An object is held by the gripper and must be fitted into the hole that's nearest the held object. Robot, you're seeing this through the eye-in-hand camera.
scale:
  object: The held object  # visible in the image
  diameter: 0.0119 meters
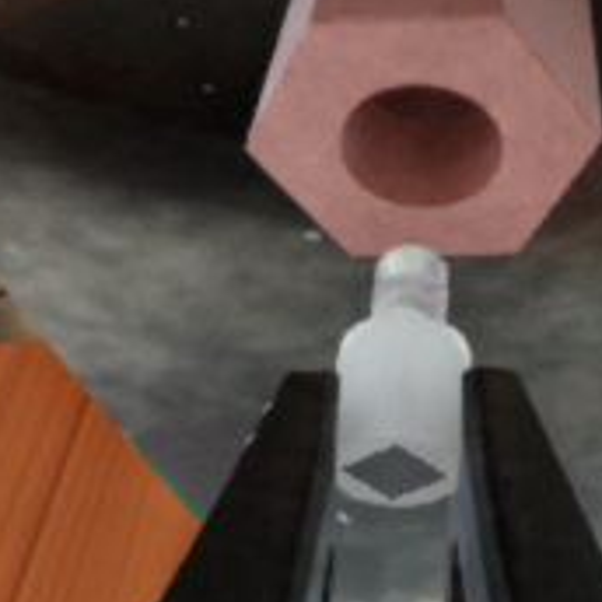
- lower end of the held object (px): [412, 268]
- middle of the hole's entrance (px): [421, 149]
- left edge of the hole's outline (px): [338, 140]
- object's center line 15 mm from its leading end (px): [402, 384]
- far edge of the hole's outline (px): [414, 207]
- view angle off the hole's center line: 41°
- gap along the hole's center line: 11.6 mm
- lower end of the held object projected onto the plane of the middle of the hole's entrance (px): [420, 190]

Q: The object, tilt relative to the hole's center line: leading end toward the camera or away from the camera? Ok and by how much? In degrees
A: away, 1°

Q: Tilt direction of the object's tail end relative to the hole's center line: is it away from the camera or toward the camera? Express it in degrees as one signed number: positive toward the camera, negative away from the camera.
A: +1

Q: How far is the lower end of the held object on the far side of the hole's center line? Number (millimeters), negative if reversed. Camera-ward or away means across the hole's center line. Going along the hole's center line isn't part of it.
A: +6.0
